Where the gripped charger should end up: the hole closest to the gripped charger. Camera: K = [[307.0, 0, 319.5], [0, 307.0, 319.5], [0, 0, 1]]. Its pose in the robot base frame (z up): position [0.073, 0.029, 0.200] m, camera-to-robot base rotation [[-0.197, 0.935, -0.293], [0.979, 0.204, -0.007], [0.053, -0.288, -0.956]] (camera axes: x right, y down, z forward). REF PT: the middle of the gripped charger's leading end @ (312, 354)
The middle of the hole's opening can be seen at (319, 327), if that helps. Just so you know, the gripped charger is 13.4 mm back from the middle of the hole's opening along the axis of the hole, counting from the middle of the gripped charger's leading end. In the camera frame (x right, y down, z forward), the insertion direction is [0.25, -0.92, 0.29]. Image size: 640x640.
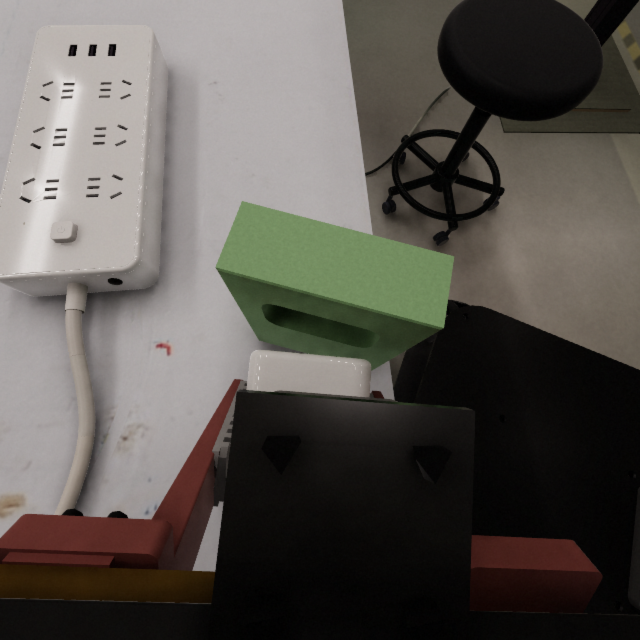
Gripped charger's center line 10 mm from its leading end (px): (309, 379)
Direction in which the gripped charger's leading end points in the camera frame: [0.09, -0.99, 0.11]
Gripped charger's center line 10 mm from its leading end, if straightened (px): (305, 378)
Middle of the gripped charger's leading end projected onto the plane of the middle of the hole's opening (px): (320, 324)
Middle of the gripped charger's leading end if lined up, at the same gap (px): (311, 356)

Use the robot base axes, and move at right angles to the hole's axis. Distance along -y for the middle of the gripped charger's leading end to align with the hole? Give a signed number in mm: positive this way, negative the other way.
0.2

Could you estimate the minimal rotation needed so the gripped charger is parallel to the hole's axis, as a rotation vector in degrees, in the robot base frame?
[-1, -11, -10]

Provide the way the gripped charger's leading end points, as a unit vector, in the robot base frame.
[-0.98, -0.11, 0.19]

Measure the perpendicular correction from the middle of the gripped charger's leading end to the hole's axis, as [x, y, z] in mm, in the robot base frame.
[0.0, -0.2, -6.3]

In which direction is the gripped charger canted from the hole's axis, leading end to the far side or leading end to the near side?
Near side

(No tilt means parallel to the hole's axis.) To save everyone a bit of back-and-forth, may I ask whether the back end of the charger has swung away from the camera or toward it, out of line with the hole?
Away

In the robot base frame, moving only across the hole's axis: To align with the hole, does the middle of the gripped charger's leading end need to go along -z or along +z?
-z

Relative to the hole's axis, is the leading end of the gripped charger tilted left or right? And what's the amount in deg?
10 deg left

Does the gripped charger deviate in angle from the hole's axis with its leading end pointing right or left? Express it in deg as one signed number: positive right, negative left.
-10

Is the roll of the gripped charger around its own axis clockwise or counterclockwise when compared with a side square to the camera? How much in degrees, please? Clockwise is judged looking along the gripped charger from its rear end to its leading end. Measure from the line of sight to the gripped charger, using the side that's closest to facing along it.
2 deg counterclockwise
